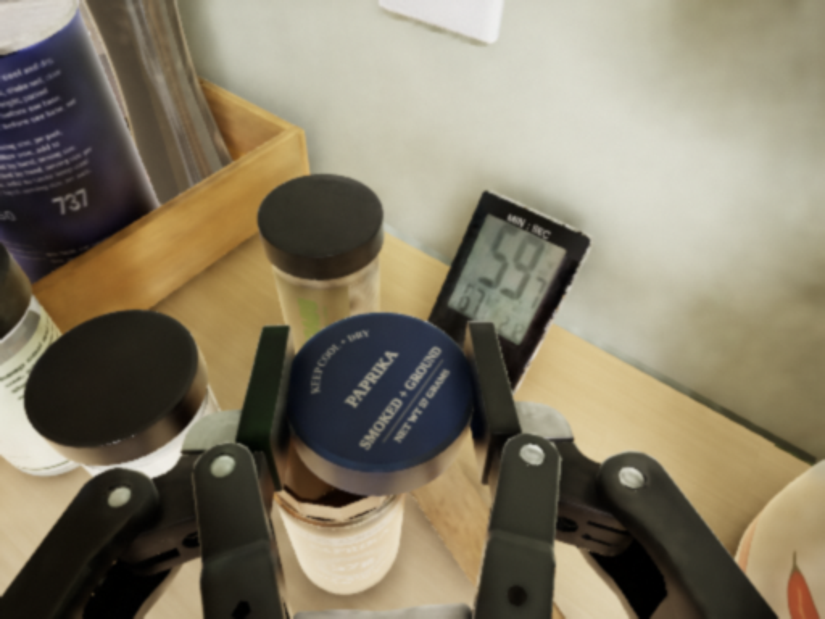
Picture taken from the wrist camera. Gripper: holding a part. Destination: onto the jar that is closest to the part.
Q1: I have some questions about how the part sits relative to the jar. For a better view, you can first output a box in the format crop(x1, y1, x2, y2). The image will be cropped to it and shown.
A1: crop(170, 150, 630, 610)
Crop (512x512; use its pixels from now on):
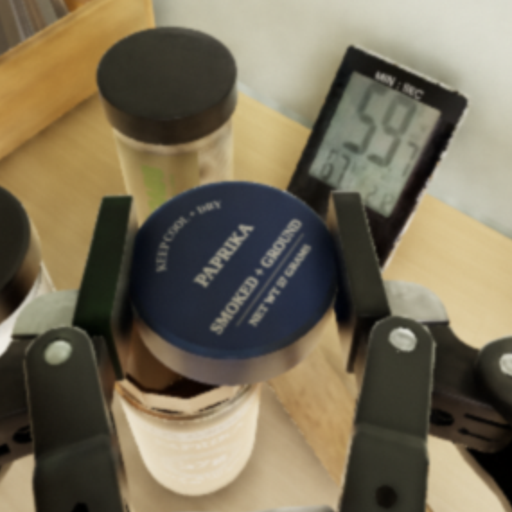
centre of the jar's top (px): (184, 315)
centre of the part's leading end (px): (233, 289)
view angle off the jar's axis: 27°
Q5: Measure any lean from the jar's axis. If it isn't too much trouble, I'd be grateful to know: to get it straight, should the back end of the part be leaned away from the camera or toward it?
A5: Toward
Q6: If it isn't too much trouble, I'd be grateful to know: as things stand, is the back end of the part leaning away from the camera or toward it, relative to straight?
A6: Away
